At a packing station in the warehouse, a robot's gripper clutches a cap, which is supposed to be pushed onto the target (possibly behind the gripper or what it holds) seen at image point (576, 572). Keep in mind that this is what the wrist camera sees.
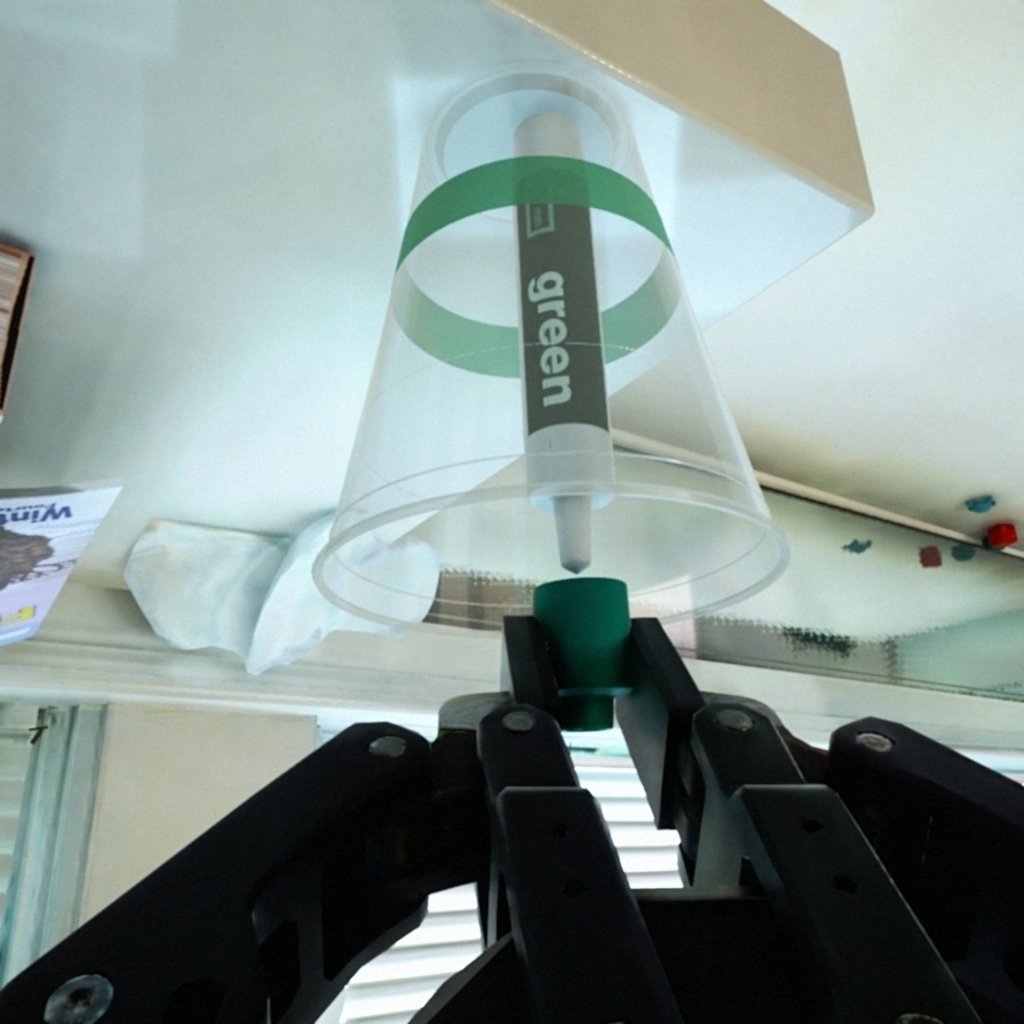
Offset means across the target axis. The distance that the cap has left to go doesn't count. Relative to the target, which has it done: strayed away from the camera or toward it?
away
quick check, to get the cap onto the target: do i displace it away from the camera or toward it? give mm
toward the camera, 1.7 mm
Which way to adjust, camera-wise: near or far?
Near.
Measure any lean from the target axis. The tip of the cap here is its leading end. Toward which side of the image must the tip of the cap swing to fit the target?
Left
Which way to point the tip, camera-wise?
Away from the camera.
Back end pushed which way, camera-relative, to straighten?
Toward the camera.
